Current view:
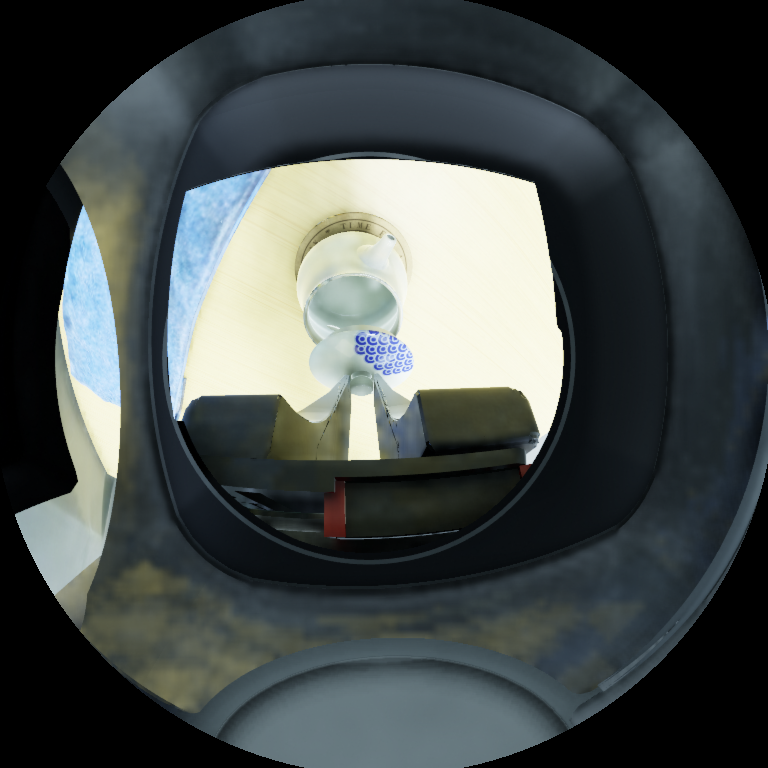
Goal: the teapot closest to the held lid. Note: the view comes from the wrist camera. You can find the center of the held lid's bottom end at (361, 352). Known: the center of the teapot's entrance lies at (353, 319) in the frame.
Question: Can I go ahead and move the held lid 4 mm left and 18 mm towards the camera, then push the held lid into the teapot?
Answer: Not yet. Swing the held lid's rear end 3 deg right and 12 deg towards the camera, pivoting on its leading end. Then make that move, and guide it straight in.
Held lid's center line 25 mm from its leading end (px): (361, 386)
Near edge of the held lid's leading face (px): (359, 323)
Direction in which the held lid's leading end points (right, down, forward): [-0.05, -0.84, 0.54]
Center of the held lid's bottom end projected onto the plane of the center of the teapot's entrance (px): (360, 342)
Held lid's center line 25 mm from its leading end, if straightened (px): (363, 380)
